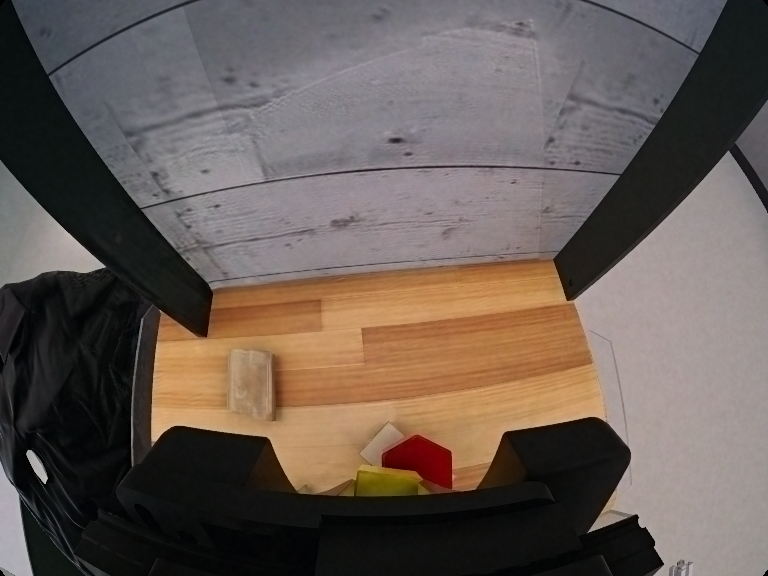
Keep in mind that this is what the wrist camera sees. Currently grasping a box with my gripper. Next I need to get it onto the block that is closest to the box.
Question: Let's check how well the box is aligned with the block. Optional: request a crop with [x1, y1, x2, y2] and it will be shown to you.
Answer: [320, 376, 520, 576]
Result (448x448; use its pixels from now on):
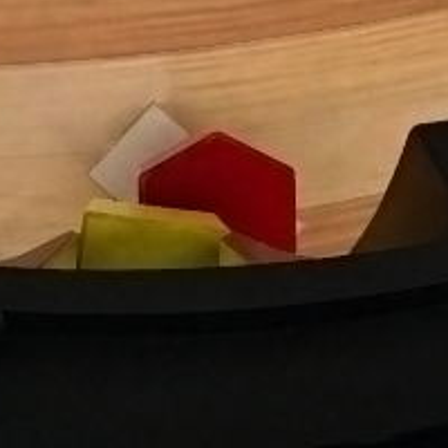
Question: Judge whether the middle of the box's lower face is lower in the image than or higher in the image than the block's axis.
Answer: Lower
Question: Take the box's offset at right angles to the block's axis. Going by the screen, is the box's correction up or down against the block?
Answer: The correction is up on the screen.
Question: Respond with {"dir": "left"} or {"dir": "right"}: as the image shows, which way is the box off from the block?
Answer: {"dir": "left"}
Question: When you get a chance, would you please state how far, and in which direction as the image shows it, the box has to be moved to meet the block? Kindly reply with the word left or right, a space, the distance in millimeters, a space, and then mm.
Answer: right 17.1 mm
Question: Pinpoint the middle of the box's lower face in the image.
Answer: (146, 265)
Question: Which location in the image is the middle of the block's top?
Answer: (219, 216)
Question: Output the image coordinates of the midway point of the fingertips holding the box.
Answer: (140, 246)
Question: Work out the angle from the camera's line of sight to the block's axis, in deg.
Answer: 10
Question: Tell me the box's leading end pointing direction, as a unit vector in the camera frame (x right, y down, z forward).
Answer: [0.00, 0.43, 0.90]
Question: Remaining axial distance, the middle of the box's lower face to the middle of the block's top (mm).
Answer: Unclear when looking along the axis: about 0 to 11 mm. A side view would settle it.
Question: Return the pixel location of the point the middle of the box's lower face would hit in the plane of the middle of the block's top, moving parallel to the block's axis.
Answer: (146, 262)
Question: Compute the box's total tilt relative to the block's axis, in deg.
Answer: 1
